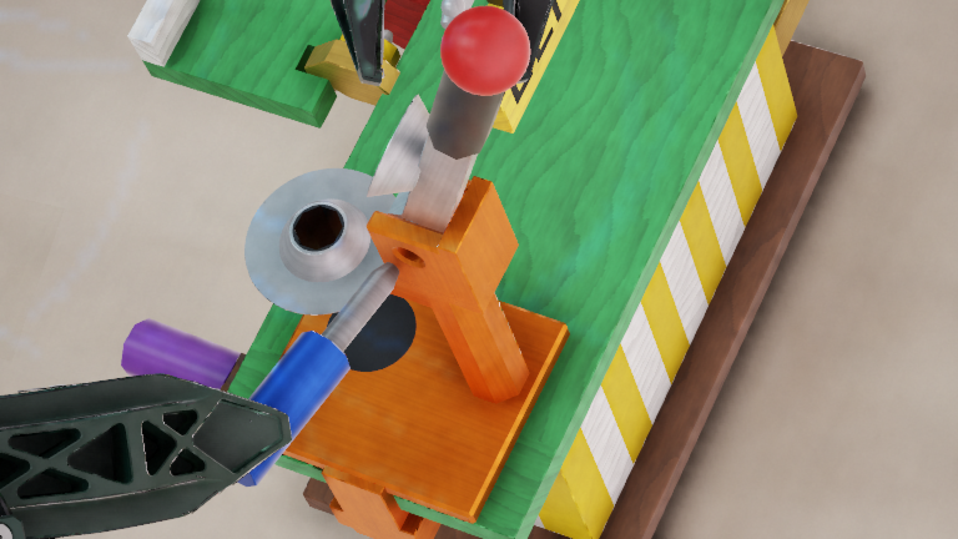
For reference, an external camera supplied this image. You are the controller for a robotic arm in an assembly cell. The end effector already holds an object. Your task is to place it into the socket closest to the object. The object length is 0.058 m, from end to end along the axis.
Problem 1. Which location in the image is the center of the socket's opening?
[408, 256]

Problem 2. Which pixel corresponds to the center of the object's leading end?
[393, 267]

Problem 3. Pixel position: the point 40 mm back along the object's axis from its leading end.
[283, 403]

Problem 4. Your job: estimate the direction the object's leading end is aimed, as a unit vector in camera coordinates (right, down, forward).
[0.57, -0.73, 0.38]

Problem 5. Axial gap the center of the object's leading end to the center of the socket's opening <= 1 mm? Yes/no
Yes

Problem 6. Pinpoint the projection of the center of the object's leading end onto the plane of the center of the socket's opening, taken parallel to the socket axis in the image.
[395, 263]

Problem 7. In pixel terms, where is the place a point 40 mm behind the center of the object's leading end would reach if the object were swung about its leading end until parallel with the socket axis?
[313, 425]

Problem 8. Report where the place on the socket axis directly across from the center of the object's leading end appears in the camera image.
[406, 260]

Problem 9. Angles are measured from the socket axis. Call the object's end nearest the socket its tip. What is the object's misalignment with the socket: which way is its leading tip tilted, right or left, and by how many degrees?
Right, 11 degrees

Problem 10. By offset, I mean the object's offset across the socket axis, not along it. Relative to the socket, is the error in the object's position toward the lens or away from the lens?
Away from the lens

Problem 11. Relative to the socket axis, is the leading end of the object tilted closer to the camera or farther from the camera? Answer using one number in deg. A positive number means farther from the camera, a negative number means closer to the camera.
3

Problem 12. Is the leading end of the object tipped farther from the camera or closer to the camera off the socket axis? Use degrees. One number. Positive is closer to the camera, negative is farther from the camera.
-3

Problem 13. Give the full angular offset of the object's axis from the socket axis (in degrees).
12°

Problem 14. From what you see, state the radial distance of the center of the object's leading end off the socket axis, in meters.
0.008 m
